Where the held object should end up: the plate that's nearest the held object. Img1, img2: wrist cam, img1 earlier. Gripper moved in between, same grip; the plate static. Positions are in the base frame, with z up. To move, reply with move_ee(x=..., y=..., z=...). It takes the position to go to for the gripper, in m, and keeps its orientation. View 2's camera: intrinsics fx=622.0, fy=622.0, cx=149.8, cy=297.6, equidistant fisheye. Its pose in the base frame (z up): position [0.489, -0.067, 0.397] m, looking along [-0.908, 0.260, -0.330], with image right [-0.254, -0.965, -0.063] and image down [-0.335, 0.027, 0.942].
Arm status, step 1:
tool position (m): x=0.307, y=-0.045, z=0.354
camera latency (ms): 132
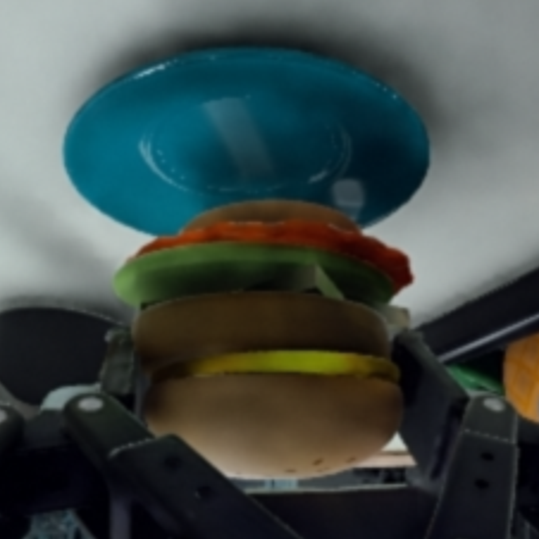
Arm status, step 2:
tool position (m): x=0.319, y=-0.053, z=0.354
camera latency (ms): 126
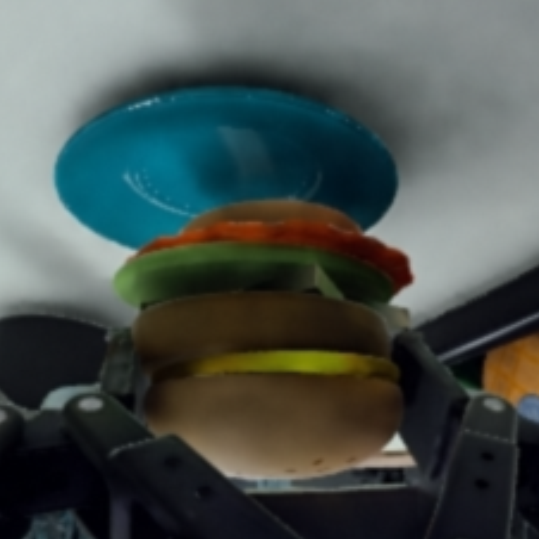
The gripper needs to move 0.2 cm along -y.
move_ee(x=0.319, y=-0.055, z=0.354)
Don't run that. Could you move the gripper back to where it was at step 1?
move_ee(x=0.307, y=-0.045, z=0.354)
